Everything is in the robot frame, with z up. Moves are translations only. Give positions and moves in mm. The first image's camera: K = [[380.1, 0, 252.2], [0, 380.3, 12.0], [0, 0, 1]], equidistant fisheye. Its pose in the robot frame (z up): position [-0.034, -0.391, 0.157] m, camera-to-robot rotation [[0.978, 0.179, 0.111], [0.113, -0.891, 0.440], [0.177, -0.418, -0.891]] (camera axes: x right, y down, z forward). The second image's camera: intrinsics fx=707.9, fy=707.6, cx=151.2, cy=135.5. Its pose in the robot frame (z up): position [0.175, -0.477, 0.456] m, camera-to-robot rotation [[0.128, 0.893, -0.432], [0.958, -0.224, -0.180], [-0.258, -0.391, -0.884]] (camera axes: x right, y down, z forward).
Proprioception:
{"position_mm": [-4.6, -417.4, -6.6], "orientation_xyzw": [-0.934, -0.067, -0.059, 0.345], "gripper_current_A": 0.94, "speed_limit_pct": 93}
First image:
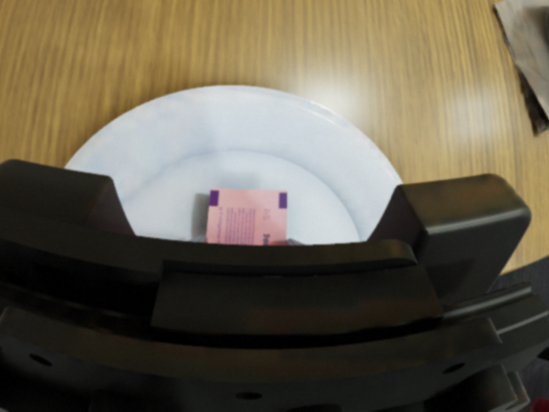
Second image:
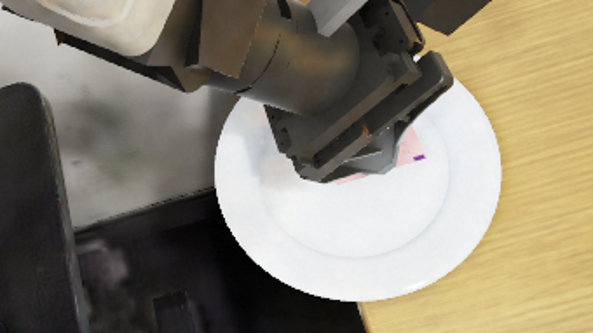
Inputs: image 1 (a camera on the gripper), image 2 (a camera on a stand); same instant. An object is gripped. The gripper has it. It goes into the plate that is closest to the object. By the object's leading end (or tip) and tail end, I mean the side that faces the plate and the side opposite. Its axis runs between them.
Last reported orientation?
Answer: [-0.934, -0.067, -0.059, 0.345]
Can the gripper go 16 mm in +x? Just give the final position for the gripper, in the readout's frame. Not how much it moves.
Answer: [11.4, -417.4, -6.6]
